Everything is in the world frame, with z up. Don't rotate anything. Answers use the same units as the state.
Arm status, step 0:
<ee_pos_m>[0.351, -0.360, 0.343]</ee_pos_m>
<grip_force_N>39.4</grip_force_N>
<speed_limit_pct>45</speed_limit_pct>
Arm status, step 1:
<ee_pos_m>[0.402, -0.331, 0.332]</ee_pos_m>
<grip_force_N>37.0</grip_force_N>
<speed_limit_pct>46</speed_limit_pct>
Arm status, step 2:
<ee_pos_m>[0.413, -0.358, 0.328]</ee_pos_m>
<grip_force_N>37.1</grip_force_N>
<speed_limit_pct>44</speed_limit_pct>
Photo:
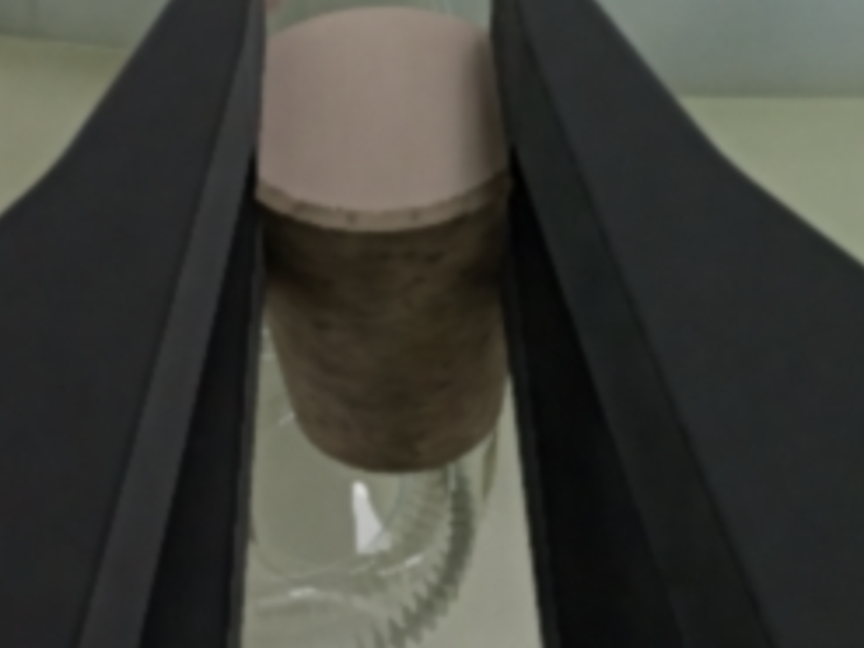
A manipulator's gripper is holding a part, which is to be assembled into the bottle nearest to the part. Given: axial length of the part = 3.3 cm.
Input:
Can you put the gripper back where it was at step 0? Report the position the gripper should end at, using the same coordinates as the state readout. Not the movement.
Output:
[0.351, -0.360, 0.343]

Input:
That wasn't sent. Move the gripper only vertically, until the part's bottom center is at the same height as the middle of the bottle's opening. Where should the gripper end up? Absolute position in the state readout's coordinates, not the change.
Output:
[0.413, -0.358, 0.327]

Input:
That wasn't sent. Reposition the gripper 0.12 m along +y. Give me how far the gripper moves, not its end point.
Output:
[0.000, 0.120, 0.000]
